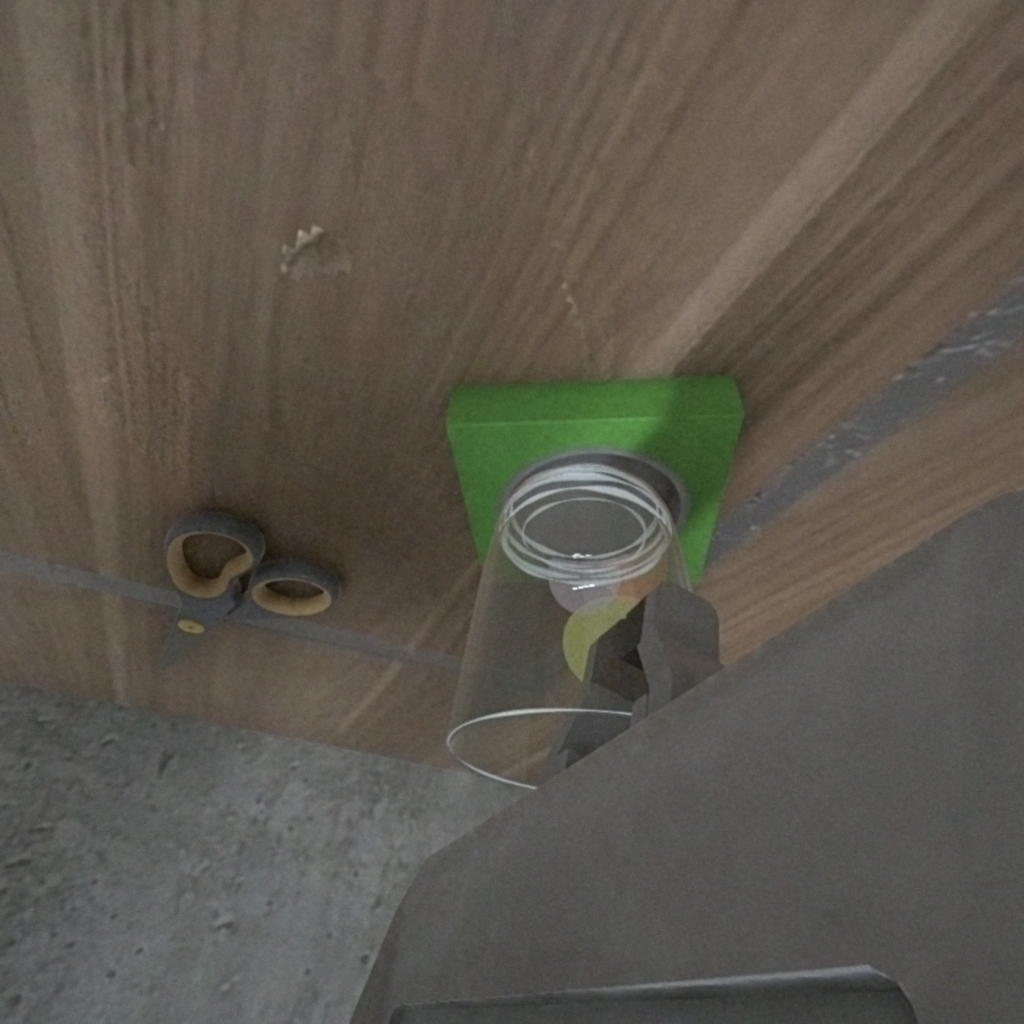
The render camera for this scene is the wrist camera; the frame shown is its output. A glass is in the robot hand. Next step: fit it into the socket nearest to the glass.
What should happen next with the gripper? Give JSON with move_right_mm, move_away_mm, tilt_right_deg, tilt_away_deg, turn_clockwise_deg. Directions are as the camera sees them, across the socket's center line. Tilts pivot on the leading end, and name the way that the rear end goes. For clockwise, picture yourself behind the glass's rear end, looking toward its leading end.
{"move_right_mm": 3.3, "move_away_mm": 3.6, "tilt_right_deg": 1, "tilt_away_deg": 0, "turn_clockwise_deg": 0}

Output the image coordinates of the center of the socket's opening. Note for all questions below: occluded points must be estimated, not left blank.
(592,514)

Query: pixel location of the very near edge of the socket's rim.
(591,453)

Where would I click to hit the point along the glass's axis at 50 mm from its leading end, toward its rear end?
(583,632)

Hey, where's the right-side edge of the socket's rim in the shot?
(681,511)

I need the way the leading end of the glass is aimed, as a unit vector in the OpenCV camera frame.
[0.08, -0.78, 0.62]

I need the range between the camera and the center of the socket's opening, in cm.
22.6 cm

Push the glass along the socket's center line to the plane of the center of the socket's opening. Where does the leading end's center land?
(583,508)
